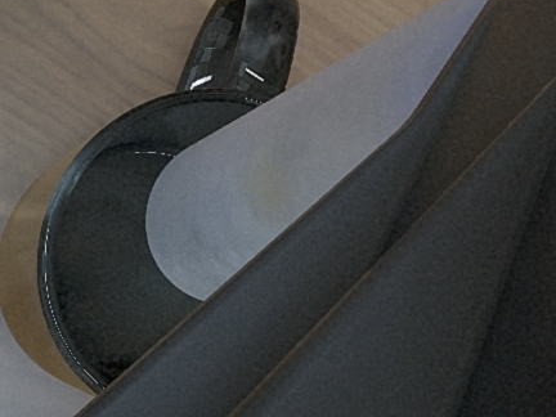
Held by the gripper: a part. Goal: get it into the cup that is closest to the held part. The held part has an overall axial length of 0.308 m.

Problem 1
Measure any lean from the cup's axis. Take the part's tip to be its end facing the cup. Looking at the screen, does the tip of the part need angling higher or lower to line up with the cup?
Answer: Higher
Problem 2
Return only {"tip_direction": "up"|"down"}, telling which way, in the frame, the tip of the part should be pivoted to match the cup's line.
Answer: {"tip_direction": "up"}
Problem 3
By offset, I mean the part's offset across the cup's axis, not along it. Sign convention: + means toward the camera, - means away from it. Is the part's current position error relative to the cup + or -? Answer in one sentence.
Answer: The error is -.
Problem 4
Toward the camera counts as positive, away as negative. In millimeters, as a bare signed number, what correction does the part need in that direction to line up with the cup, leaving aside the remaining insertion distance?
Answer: 2.3
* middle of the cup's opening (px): [221, 249]
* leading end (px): [231, 218]
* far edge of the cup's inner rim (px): [360, 225]
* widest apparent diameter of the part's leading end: 169 px
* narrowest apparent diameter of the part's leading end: 163 px
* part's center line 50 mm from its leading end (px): [300, 197]
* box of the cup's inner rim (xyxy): [53, 99, 362, 413]
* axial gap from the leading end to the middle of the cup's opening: 4.8 mm
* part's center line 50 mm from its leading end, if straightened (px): [298, 204]
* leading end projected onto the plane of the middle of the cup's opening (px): [225, 219]
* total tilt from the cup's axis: 2.1°
